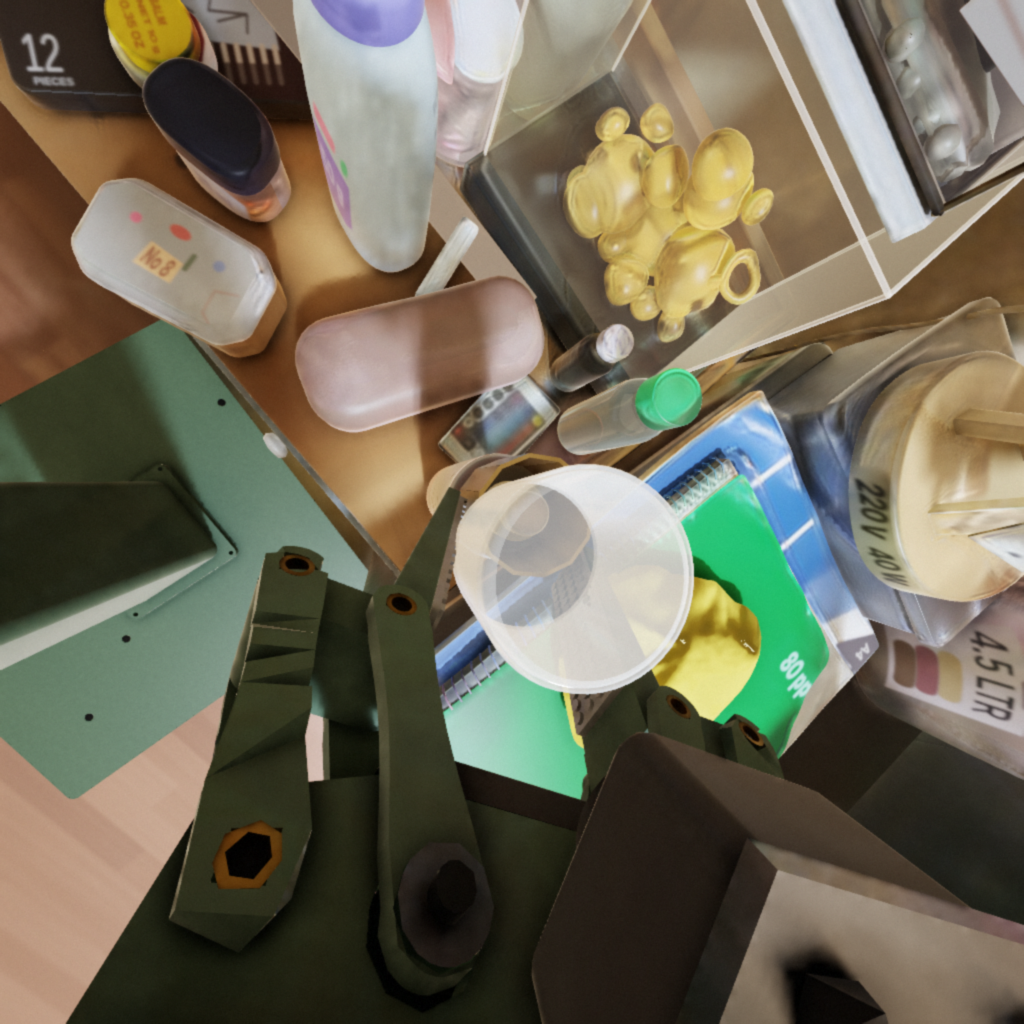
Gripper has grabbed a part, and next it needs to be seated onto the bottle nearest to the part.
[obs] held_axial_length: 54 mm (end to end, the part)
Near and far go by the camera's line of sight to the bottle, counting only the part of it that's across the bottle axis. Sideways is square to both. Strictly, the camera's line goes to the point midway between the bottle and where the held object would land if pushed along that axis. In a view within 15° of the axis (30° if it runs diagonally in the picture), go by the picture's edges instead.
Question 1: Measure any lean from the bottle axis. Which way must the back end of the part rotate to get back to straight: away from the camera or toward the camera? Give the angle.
Away from the camera, 4°
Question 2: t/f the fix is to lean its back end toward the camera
false
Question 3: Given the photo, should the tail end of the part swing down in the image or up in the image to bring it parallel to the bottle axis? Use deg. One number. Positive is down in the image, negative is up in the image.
3
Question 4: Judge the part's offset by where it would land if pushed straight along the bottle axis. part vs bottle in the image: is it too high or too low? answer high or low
low
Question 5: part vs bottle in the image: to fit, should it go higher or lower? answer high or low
high
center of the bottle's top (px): (536, 516)
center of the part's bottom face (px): (526, 554)
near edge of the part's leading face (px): (457, 528)
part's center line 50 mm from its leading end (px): (587, 577)
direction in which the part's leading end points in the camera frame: [-0.21, 0.00, 0.98]
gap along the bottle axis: 4.5 mm
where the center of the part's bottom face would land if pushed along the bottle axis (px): (522, 552)
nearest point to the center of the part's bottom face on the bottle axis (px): (541, 517)
